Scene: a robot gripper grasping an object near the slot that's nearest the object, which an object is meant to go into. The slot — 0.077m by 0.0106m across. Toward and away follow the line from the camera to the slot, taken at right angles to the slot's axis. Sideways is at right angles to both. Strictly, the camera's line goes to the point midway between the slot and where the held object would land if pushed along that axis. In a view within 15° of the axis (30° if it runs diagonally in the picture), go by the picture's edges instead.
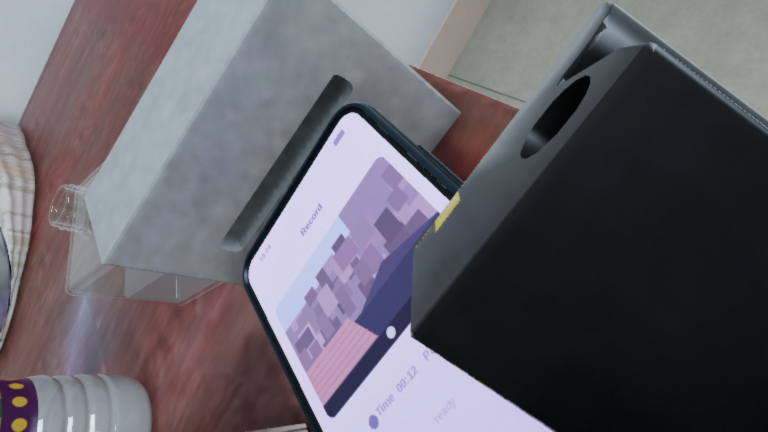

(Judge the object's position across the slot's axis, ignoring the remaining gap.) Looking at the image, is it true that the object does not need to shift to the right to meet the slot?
No

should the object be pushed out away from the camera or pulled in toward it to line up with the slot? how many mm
pushed out away from the camera, 2.0 mm

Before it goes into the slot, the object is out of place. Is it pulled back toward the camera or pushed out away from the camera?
Pulled back

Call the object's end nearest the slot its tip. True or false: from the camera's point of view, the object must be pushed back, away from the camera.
True

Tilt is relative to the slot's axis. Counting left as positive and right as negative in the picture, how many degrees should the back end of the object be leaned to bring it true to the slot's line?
-2°

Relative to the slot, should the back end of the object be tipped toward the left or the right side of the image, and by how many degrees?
Toward the right side, 2 degrees

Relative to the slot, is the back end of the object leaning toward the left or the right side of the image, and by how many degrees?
Toward the left side, 2 degrees

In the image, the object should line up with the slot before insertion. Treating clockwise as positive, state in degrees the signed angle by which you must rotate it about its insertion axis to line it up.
+5°

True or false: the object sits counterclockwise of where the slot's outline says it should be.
True.
